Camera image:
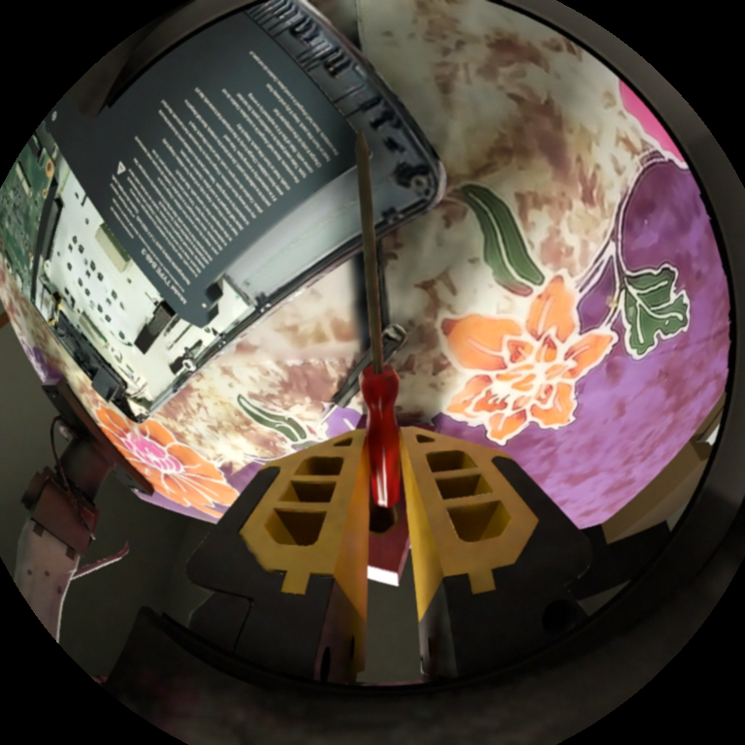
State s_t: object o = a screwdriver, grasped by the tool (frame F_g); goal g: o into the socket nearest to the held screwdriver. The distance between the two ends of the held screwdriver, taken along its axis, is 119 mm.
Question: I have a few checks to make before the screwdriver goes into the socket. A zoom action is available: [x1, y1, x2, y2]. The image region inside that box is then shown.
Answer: [320, 420, 470, 570]
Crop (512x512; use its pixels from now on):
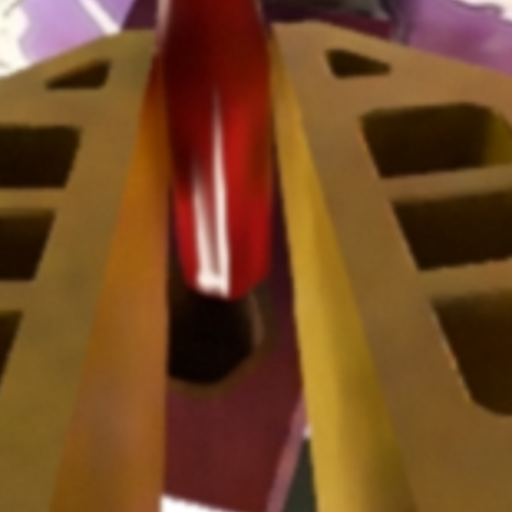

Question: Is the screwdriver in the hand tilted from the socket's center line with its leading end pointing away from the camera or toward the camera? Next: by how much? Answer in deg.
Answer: toward, 9 degrees

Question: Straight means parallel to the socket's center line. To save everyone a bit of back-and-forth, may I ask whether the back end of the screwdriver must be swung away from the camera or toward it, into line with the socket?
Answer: Toward

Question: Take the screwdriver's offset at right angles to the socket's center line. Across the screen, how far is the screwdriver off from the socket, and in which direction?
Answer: 4 mm to the right

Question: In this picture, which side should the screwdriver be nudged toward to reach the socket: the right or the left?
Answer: It should be nudged toward the left.

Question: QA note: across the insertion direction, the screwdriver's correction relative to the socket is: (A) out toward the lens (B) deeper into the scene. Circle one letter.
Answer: A

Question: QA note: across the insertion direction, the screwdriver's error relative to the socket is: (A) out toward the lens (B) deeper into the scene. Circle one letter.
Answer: B

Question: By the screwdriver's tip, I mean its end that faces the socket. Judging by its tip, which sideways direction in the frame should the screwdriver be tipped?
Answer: Right

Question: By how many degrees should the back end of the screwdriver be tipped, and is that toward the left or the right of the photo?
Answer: 2°, toward the left.
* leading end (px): [226, 274]
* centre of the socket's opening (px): [196, 323]
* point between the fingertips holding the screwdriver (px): [214, 65]
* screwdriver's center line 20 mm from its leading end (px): [219, 163]
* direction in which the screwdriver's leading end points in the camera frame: [0.07, 0.87, 0.49]
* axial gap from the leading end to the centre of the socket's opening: 8 mm
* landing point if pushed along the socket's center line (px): [229, 303]
